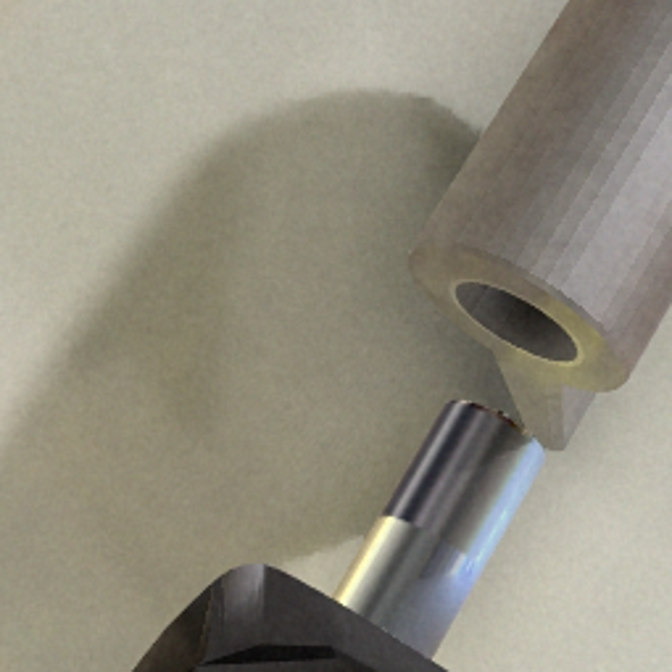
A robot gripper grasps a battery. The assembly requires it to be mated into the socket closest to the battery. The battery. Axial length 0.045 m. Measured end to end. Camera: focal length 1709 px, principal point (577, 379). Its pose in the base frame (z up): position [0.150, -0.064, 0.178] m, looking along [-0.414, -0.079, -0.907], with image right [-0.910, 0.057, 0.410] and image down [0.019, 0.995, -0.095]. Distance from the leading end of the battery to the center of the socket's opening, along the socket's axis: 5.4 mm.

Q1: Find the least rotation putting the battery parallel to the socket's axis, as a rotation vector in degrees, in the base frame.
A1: [-1, 0, 0]

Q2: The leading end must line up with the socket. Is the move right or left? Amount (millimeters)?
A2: Left, 3.2 mm

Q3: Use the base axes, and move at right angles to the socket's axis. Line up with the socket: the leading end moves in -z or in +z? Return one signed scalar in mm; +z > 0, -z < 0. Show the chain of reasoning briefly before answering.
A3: Move right ≈ -3.2 mm, along [-0.79, 0.56, 0.27]
Move away from the camera ≈ -8.2 mm, along [-0.22, 0.16, -0.96]
z: -3.2 × 0.27 + -8.2 × -0.96 = 7.0 mm
Answer: +7.0

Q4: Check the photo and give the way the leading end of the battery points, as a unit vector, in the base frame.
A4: [-0.57, -0.82, -0.01]

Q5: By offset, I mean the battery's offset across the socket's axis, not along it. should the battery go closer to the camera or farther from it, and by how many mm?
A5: closer to the camera, 8.2 mm

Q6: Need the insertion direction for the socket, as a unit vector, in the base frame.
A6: [-0.58, -0.82, 0.00]
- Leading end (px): (501, 417)
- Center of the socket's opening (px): (515, 321)
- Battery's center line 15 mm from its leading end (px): (415, 567)
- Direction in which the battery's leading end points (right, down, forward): [0.47, -0.83, 0.31]
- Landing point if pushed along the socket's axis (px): (532, 366)
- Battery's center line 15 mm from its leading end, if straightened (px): (413, 566)
